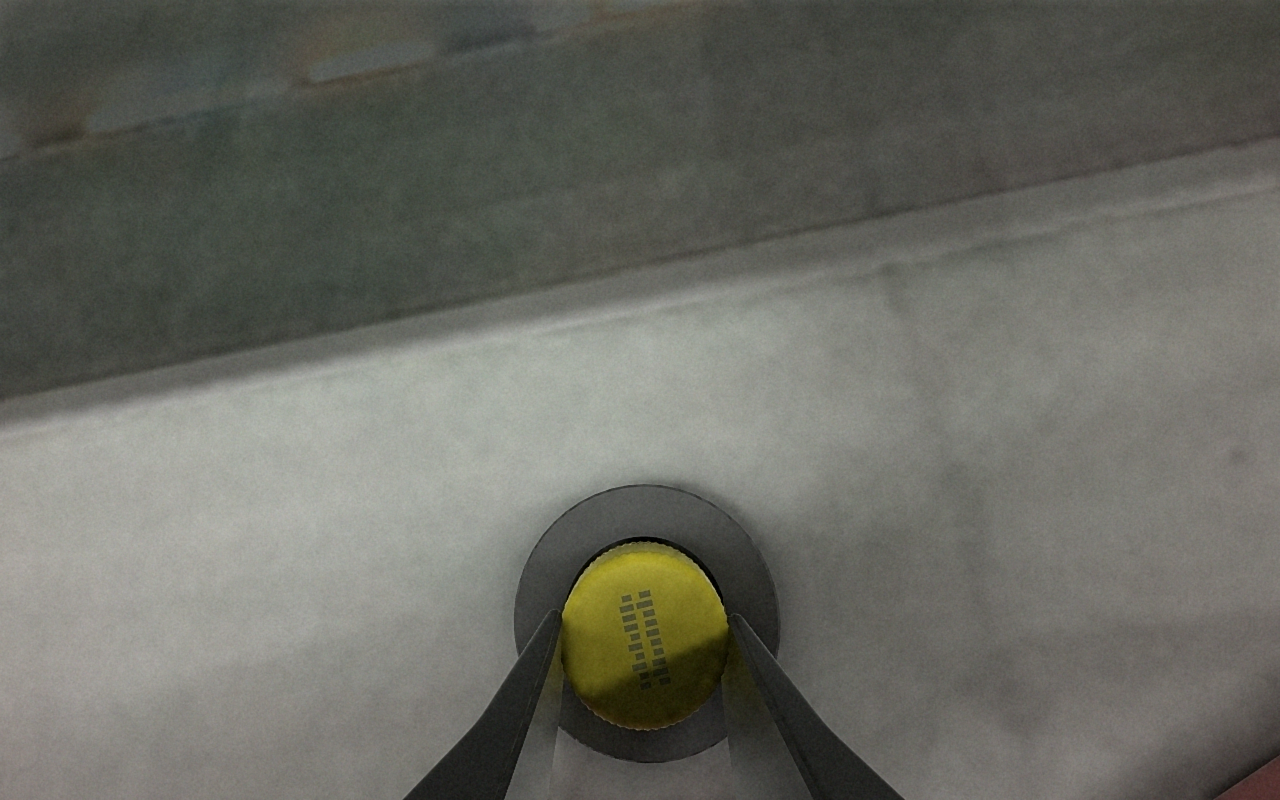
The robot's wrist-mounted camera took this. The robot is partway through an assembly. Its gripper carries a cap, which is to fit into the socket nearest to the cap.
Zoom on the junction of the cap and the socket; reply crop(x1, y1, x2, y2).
crop(500, 460, 820, 780)
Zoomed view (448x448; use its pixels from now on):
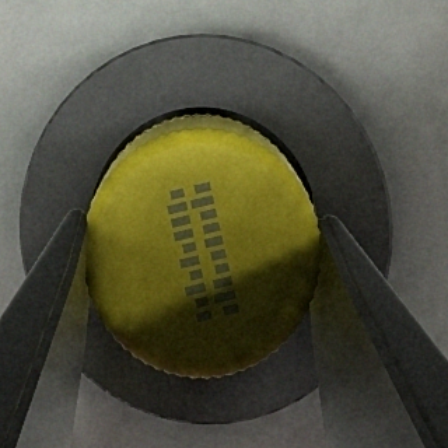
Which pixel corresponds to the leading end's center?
(200, 221)
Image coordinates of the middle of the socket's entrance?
(202, 223)
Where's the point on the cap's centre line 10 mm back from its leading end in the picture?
(201, 236)
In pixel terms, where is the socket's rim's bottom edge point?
(202, 345)
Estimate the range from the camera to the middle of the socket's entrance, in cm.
13.8 cm
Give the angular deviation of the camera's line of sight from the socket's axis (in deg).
12
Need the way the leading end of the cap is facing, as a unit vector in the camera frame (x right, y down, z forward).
[0.00, 0.14, 0.99]
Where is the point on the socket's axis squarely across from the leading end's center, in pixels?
(201, 225)
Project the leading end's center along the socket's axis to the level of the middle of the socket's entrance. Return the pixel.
(201, 219)
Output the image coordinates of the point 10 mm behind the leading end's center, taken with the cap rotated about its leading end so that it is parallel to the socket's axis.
(195, 236)
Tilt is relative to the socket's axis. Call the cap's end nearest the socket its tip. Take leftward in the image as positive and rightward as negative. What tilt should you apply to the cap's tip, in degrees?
-5°
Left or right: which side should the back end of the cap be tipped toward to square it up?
Left
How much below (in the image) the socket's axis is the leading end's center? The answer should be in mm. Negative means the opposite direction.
-0.6
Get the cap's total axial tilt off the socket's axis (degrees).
5
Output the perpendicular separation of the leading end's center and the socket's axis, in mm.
0.6
